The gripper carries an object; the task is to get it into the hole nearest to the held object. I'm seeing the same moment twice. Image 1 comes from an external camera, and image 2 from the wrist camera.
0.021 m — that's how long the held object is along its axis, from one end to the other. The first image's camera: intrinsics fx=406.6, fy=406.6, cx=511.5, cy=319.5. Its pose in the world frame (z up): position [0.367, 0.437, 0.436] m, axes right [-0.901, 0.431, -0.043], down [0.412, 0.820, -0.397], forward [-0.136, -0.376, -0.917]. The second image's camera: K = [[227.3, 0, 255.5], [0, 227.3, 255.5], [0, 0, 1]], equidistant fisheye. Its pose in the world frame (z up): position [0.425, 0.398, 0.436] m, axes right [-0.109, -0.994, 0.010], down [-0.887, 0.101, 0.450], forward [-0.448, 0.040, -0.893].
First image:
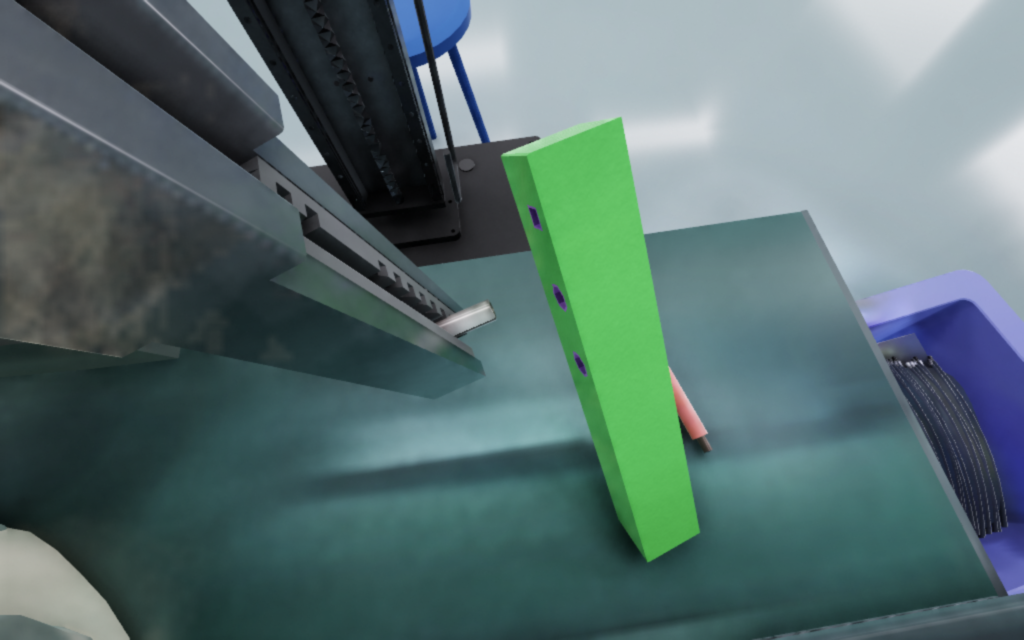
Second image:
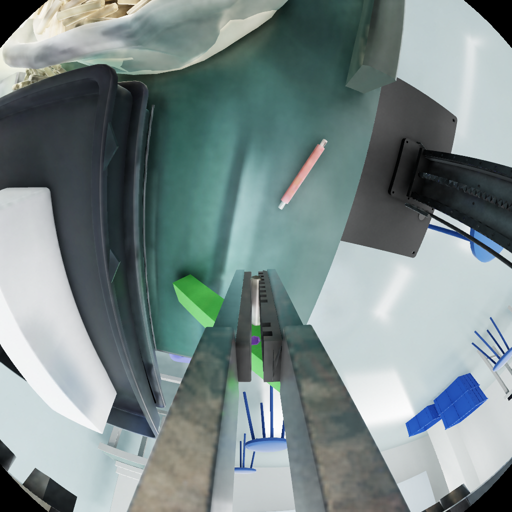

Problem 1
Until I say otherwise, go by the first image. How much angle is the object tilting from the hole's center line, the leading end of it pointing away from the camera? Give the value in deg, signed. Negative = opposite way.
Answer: -11
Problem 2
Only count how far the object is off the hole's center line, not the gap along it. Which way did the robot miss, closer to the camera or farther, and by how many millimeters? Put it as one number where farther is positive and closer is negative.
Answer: -1.0 mm
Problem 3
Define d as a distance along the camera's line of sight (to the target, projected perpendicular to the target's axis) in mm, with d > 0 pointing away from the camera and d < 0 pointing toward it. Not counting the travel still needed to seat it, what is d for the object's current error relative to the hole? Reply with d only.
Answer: -1.0
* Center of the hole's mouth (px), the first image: (559, 297)
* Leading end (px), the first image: (492, 309)
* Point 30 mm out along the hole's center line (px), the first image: (418, 362)
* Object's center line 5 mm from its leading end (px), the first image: (468, 319)
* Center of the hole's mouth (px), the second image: (254, 340)
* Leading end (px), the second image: (256, 323)
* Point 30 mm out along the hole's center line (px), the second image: (245, 288)
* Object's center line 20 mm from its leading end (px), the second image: (256, 279)
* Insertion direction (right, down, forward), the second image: [0.11, 0.89, 0.45]
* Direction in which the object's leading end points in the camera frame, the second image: [0.01, 0.96, 0.29]
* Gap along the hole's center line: 13.2 mm
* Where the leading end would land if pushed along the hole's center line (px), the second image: (259, 343)
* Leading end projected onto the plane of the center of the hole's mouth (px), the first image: (553, 281)
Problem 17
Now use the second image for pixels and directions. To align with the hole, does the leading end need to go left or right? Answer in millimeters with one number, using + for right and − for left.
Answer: -2.4
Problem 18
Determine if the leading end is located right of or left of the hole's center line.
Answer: Right
